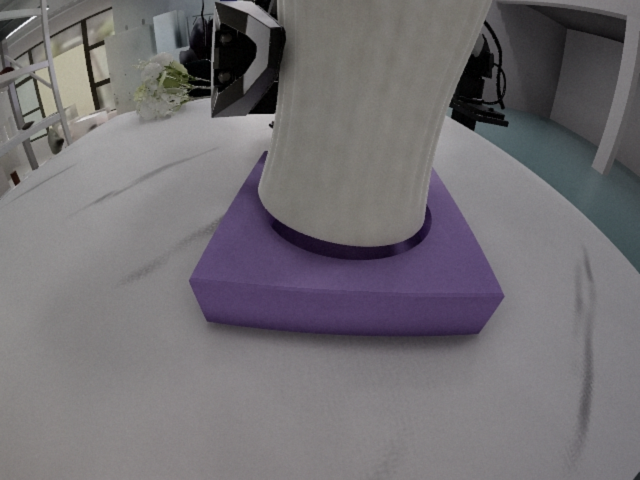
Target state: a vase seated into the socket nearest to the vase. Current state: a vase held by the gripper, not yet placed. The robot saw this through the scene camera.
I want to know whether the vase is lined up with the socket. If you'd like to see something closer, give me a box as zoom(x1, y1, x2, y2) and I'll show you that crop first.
zoom(150, 0, 540, 390)
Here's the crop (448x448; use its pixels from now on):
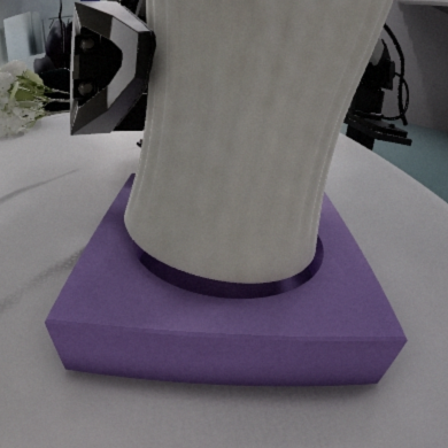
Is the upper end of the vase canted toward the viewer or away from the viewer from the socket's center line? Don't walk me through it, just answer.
away
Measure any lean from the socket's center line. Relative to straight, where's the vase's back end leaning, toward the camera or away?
It's leaning away from the camera.
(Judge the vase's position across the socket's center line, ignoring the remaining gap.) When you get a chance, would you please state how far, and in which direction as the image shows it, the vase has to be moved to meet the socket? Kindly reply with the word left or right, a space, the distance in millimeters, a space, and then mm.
right 3 mm
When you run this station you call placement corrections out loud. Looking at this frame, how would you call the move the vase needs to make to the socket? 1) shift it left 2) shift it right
2
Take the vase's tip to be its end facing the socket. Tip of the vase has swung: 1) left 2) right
1
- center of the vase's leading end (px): (221, 224)
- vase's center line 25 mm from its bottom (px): (233, 166)
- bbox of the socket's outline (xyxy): [132, 193, 323, 298]
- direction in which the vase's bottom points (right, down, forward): [-0.14, 0.80, 0.59]
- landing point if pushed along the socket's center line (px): (221, 234)
